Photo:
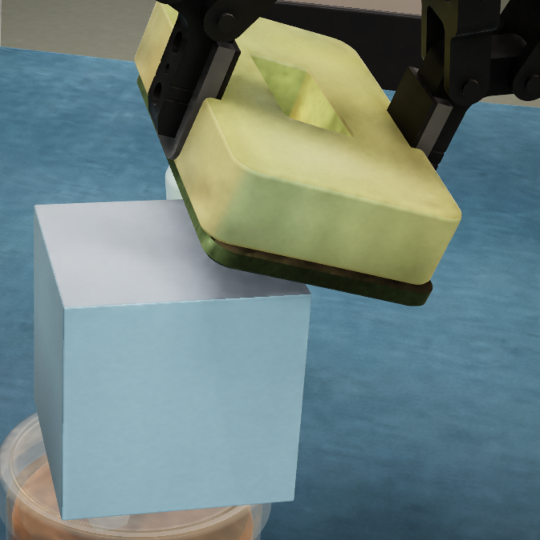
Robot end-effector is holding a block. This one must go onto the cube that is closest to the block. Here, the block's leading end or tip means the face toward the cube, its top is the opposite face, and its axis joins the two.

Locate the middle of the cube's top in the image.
(166, 246)
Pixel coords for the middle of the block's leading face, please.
(271, 185)
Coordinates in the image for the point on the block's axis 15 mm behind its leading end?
(290, 142)
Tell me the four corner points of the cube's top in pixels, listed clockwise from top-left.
(32, 204), (253, 195), (314, 293), (62, 308)
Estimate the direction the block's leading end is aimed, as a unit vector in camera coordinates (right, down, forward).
[-0.36, 0.81, 0.47]
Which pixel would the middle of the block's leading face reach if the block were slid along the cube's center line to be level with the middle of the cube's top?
(267, 240)
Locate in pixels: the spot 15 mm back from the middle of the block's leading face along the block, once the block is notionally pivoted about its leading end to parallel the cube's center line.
(274, 137)
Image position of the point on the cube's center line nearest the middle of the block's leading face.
(168, 191)
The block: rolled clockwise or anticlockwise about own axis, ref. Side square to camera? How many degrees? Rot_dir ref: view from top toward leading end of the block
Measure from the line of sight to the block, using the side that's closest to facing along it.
Anticlockwise, 26 degrees
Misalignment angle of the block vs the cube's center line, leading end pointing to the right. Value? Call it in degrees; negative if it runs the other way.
-18
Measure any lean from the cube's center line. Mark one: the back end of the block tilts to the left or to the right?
right
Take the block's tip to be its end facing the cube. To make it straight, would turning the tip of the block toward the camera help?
Yes
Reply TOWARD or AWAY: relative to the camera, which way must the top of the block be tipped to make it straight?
AWAY
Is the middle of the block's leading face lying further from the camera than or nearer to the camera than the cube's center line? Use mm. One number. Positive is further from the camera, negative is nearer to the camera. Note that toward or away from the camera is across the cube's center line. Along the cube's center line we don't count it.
8.6
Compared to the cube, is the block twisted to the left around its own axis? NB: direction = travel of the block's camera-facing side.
No
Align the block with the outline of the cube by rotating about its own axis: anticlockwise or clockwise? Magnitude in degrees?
Clockwise, 2 degrees
